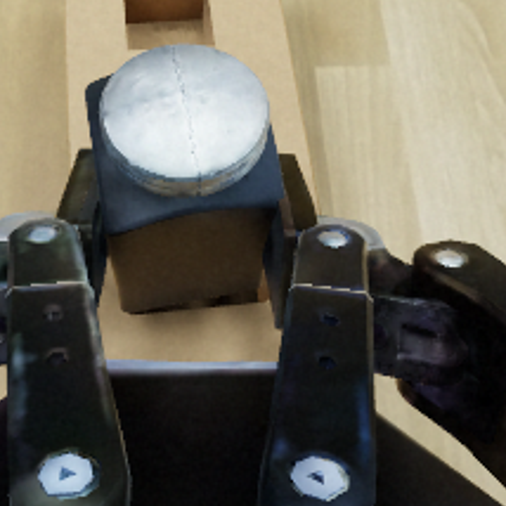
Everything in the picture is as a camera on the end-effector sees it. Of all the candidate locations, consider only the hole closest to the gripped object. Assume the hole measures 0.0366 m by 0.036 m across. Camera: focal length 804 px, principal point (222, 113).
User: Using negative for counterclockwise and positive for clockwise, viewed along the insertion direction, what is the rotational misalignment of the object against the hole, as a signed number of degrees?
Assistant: -5°
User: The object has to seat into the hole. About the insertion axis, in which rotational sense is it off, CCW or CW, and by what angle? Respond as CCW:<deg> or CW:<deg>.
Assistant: CCW:5
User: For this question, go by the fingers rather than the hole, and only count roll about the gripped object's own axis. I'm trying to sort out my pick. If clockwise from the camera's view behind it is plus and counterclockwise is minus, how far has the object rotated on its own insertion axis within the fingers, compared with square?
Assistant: -12°
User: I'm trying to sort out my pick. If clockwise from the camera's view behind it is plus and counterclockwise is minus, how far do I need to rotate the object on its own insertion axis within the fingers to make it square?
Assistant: 12°
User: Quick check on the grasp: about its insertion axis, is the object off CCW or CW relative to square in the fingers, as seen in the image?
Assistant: CCW
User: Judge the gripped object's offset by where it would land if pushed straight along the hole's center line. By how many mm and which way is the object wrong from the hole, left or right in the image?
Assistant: 3 mm left
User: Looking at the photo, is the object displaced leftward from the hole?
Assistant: Yes
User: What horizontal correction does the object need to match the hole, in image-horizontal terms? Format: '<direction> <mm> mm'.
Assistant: right 3 mm
